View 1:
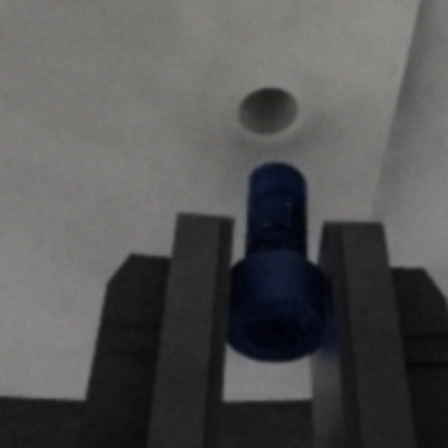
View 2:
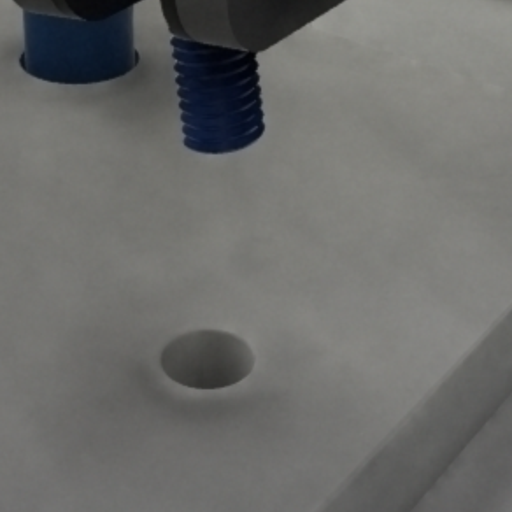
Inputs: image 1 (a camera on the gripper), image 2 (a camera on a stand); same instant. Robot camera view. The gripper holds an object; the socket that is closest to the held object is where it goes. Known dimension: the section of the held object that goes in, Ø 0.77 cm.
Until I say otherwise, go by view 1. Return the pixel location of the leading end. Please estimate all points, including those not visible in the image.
x=277, y=182
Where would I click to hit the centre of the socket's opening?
x=268, y=112
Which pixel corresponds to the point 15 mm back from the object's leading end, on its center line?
x=275, y=261
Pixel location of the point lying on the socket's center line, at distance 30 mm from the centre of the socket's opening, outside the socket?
x=296, y=249
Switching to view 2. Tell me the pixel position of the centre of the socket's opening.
x=208, y=356
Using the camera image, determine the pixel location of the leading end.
x=224, y=137
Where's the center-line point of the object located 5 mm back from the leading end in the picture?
x=219, y=89
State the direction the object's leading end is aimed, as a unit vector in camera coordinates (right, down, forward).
[0.08, 0.93, 0.37]
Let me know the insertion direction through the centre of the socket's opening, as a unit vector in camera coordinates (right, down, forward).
[-0.05, 0.90, 0.43]
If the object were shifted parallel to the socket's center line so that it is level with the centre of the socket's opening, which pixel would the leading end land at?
x=221, y=326
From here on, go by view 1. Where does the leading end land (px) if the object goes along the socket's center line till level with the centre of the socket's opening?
x=259, y=87
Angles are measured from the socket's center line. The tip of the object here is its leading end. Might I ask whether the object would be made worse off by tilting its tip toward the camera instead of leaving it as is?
No
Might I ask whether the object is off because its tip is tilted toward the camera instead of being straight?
No
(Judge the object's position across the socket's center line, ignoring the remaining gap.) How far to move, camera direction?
5.0 mm away from the camera.
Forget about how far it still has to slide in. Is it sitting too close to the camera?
Yes
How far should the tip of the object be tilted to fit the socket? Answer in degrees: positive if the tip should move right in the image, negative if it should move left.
-8°
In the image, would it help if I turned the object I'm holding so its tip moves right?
No
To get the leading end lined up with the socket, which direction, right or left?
right
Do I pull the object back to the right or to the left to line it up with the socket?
right
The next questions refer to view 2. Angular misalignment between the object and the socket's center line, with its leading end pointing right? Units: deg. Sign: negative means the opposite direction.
7
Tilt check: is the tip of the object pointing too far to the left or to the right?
right
